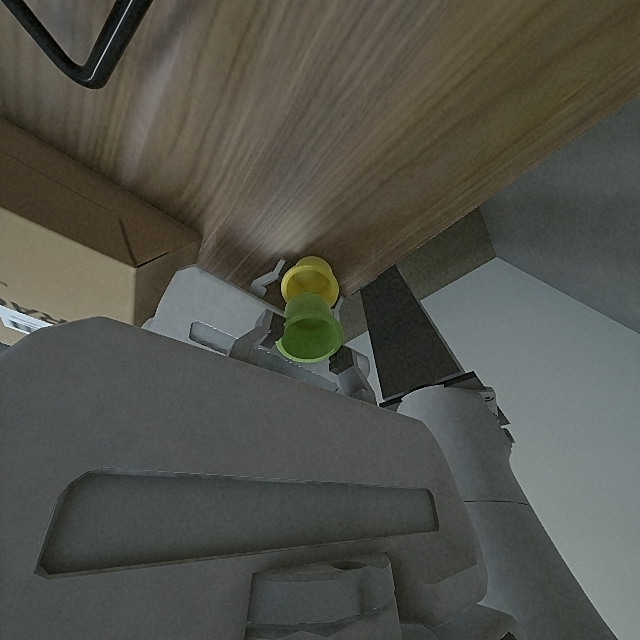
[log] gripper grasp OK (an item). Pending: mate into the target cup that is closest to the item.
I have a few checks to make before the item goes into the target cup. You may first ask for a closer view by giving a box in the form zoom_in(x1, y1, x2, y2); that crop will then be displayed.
zoom_in(240, 250, 360, 370)
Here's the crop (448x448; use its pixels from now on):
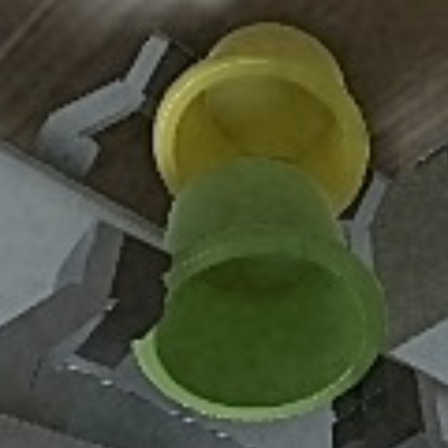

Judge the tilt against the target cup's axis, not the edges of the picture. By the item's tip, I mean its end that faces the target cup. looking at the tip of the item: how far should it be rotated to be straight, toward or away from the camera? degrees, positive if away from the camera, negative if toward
-2.5°

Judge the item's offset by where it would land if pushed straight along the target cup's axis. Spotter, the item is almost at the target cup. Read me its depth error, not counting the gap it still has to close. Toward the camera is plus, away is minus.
-7.1 mm

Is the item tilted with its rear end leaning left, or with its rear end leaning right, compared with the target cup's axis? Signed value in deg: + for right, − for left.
8.7

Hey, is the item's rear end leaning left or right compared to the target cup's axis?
Right

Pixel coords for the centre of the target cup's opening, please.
(259, 157)

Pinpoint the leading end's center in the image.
(252, 229)

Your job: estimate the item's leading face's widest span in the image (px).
167

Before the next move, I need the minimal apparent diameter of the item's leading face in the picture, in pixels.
136

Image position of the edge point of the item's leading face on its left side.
(167, 220)

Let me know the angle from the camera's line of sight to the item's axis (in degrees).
35.5

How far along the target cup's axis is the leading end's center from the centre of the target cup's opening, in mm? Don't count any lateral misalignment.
21.2 mm

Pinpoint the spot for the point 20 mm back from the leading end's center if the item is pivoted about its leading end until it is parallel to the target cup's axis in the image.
(242, 284)

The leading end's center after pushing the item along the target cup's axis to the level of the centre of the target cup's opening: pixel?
(260, 181)

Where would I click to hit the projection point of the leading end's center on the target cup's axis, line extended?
(251, 204)
